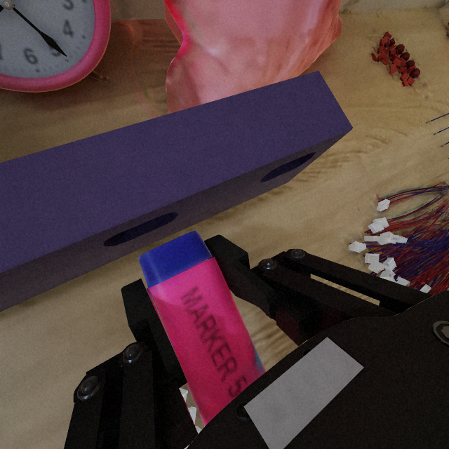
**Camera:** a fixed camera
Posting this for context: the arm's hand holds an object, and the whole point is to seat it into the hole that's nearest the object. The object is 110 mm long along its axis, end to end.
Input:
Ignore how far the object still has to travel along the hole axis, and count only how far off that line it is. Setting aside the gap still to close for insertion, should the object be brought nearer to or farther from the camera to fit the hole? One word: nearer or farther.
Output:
farther
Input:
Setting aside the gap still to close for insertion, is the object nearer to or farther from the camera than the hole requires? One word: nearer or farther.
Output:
nearer
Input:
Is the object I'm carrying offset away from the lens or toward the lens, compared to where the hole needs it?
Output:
It's offset toward the lens.
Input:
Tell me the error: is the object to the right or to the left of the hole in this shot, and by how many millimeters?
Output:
To the right, 6.1 millimeters
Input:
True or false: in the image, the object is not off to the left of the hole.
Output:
True
